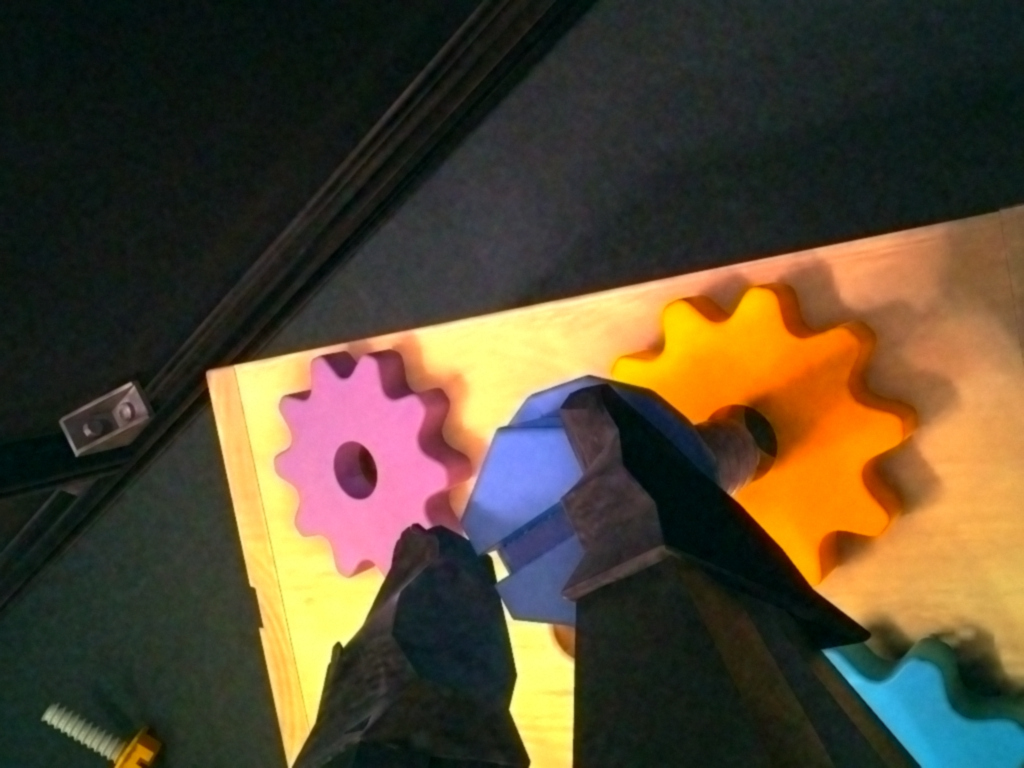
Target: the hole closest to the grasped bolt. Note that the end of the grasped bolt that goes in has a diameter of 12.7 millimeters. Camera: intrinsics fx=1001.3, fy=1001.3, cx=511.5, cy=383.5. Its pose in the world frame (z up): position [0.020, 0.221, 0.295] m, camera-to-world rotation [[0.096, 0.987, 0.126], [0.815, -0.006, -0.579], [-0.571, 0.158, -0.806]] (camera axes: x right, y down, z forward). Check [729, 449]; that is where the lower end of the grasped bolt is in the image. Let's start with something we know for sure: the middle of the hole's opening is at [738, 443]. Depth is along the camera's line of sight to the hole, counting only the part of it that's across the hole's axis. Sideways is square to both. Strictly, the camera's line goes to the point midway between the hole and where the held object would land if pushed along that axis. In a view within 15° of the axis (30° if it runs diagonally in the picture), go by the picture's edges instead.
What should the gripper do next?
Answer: Swing the grasped bolt's back end 2 degrees down in the image and 4 degrees away from the camera, pivoting on its leading end. Then push it straight in.
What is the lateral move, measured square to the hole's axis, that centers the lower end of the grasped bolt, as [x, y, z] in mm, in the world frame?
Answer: [-0.2, 0.2, 0.0]
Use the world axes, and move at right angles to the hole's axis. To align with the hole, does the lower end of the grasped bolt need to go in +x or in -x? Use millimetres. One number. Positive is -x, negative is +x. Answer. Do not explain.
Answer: 0
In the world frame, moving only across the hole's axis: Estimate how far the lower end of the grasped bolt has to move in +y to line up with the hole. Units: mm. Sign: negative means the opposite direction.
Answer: 0
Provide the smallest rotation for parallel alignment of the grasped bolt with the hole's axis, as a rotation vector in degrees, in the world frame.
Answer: [3, 4, 0]
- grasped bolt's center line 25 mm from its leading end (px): [668, 474]
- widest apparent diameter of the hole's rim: 80 px
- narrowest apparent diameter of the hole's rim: 71 px
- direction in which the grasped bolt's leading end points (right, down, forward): [0.54, -0.09, 0.84]
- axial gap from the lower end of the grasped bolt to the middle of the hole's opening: 4 mm
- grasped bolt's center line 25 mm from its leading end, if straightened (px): [662, 484]
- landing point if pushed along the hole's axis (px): [737, 444]
